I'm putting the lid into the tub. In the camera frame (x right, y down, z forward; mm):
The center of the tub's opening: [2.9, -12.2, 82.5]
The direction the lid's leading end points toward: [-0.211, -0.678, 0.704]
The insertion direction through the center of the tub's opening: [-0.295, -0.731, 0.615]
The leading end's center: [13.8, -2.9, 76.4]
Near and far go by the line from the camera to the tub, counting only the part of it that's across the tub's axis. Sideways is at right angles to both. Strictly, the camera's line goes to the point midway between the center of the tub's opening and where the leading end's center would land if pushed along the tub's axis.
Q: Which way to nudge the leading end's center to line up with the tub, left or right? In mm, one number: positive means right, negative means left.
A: -6.0
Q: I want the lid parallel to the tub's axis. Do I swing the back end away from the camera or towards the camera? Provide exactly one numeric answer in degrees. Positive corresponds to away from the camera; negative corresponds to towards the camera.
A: 7
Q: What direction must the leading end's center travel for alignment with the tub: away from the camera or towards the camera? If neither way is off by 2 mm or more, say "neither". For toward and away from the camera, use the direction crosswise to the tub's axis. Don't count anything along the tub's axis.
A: towards
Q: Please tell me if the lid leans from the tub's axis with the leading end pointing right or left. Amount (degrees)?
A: 2 degrees right
